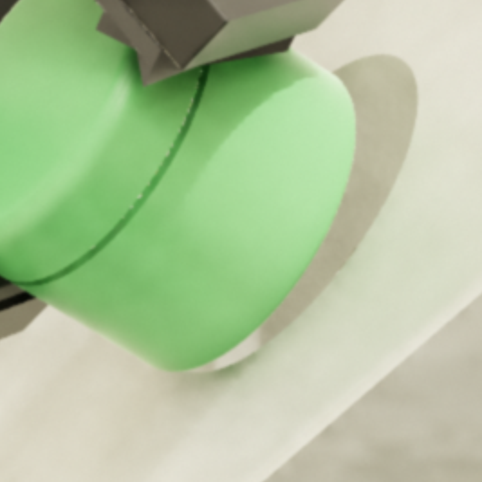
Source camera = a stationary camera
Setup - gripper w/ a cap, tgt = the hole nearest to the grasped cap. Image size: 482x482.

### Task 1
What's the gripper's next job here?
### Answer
Tilt the cap's rear end 4 degrees toward the top of the picture and 5 degrees away from the viewer, pivoting on its leading end. Shift the cap 3.2 mm toward the top of the picture. Then push it straight in.
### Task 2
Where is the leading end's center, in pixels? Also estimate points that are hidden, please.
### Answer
[243, 221]
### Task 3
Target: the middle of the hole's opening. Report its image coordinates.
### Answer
[288, 212]
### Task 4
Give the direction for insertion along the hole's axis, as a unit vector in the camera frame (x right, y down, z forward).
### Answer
[0.75, 0.53, 0.39]
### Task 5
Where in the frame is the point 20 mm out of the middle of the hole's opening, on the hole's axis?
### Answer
[127, 93]
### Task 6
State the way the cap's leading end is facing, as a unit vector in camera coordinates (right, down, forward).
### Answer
[0.76, 0.46, 0.46]
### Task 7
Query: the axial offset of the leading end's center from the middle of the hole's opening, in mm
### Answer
3.1
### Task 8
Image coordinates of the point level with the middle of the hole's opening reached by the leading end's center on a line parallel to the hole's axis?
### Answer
[268, 239]
